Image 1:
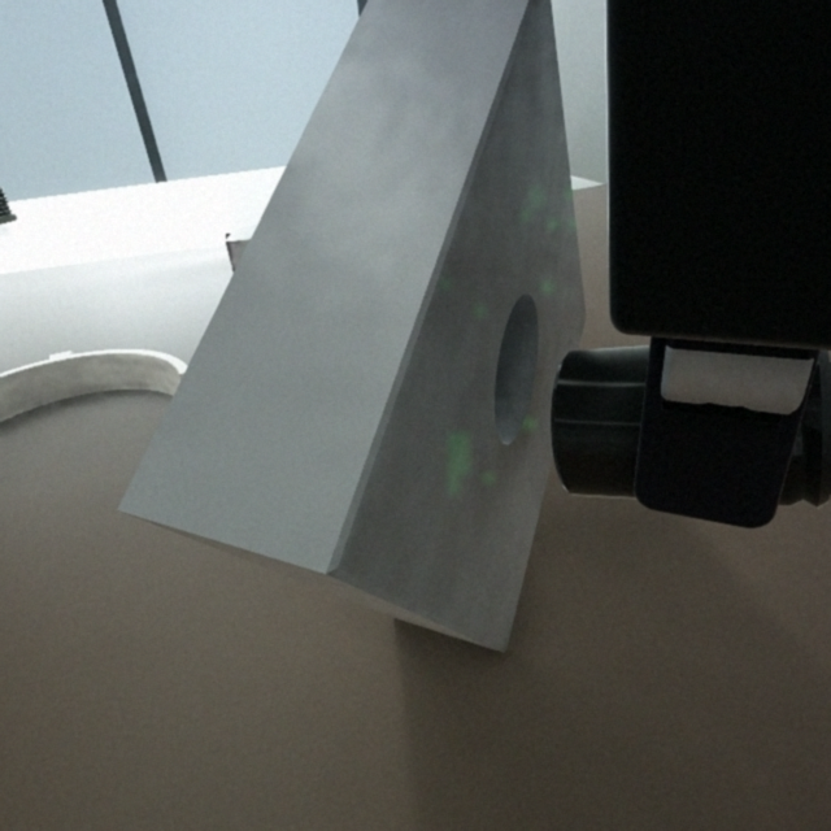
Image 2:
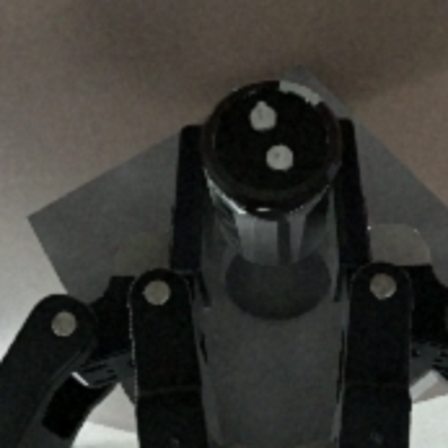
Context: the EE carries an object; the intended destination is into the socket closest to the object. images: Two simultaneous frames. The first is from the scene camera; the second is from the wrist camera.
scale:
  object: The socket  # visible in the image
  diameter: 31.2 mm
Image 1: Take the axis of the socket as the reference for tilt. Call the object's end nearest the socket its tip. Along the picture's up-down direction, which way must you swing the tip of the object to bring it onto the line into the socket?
Upward
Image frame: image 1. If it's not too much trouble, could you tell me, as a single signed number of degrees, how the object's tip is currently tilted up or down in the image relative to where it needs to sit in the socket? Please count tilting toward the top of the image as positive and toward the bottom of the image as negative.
-9°
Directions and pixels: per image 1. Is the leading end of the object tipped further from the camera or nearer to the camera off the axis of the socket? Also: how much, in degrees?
further, 6°
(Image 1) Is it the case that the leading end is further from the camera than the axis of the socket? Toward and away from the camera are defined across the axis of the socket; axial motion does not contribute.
yes
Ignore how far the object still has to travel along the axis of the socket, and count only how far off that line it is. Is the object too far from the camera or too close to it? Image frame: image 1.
Too far from the camera, by 6 mm.
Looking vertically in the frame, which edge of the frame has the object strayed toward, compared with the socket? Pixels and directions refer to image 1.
The bottom edge
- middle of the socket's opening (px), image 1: (518, 370)
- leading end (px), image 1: (570, 423)
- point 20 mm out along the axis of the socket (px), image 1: (619, 382)
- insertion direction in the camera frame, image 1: [-0.90, -0.15, 0.40]
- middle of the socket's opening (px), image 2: (276, 268)
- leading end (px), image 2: (274, 212)
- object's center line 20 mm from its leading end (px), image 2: (273, 183)
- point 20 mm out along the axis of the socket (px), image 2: (275, 232)
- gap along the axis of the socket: 11 mm
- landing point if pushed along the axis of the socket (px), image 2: (274, 233)
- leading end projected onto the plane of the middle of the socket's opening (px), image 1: (518, 415)
